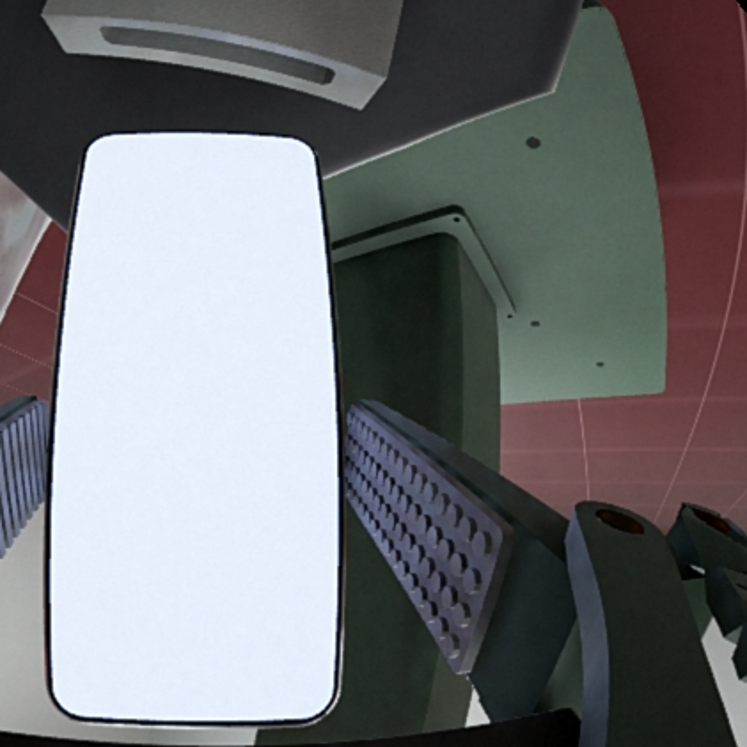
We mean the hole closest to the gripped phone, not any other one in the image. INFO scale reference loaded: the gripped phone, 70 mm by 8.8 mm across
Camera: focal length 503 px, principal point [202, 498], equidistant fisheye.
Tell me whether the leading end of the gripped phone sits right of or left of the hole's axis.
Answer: Right
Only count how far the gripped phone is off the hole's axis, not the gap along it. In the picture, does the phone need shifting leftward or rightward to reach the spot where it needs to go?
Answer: It needs shifting leftward.
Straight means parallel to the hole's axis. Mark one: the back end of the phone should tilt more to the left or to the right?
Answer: left
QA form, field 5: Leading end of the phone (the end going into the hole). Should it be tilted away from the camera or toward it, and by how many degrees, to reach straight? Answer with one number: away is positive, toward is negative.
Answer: -27°
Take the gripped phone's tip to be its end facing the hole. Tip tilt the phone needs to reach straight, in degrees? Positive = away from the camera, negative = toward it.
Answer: -27°
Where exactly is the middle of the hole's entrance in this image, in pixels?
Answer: [216, 49]
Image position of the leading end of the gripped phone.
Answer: [200, 136]
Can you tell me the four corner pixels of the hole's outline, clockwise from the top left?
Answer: [97, 25], [337, 70], [328, 87], [105, 44]
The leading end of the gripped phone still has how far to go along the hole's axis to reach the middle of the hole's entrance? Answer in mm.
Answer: 33 mm
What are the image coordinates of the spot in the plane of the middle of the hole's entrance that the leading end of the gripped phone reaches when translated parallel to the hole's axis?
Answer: [226, 51]
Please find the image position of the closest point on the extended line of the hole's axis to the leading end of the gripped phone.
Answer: [190, 135]
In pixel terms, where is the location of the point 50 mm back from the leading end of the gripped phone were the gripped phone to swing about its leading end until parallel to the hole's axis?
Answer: [161, 288]
